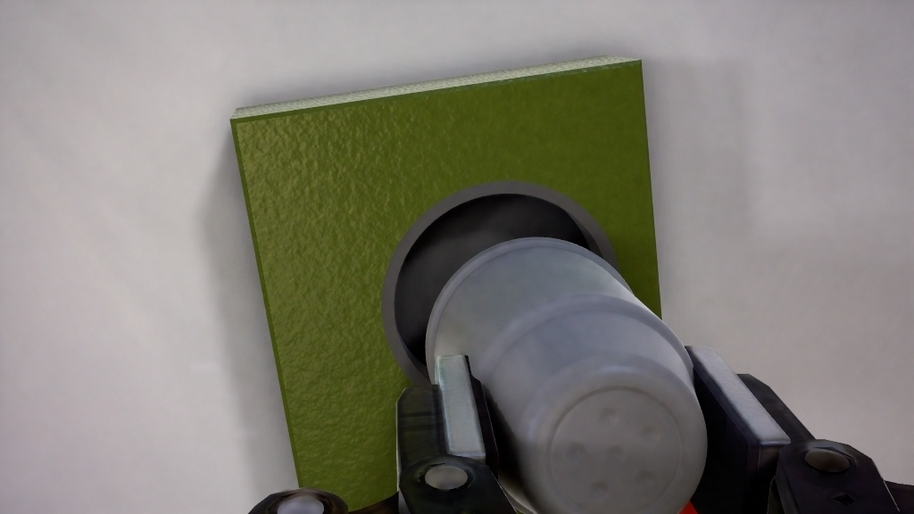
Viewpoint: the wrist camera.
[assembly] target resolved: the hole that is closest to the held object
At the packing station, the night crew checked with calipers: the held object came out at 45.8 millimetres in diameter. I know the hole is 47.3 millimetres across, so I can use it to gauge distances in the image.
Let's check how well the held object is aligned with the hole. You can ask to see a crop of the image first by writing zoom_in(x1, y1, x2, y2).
zoom_in(270, 54, 730, 514)
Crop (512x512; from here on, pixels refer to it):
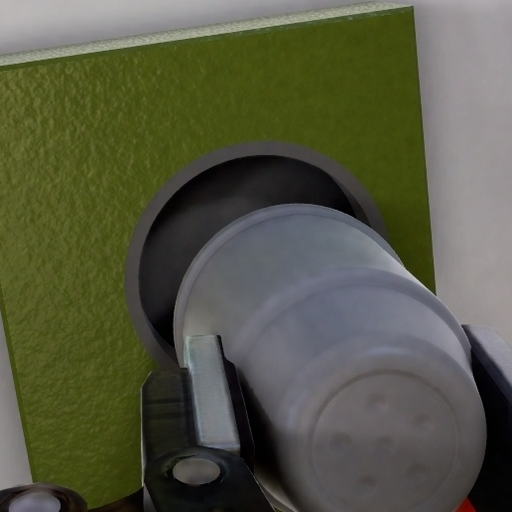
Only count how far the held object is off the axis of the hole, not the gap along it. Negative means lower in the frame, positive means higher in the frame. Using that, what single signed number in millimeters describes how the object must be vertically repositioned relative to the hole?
+7.3 mm
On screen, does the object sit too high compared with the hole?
No
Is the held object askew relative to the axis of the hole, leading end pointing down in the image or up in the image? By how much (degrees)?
6° down
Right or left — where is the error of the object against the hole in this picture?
Right
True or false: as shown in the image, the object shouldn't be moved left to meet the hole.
False
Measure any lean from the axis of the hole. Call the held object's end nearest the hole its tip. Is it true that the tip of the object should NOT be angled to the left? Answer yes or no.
no
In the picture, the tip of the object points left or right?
right
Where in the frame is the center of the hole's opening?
(260, 275)
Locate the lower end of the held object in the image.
(293, 322)
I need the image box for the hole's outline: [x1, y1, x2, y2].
[139, 155, 377, 389]
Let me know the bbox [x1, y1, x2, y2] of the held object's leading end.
[173, 203, 411, 439]
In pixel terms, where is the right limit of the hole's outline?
(378, 270)
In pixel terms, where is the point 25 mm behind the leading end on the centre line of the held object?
(317, 355)
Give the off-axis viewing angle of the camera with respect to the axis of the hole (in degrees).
20
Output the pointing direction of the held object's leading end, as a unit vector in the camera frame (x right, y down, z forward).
[-0.08, -0.13, 0.99]
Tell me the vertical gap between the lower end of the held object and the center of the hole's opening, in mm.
7.5
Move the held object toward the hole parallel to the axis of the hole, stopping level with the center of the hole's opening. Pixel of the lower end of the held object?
(284, 310)
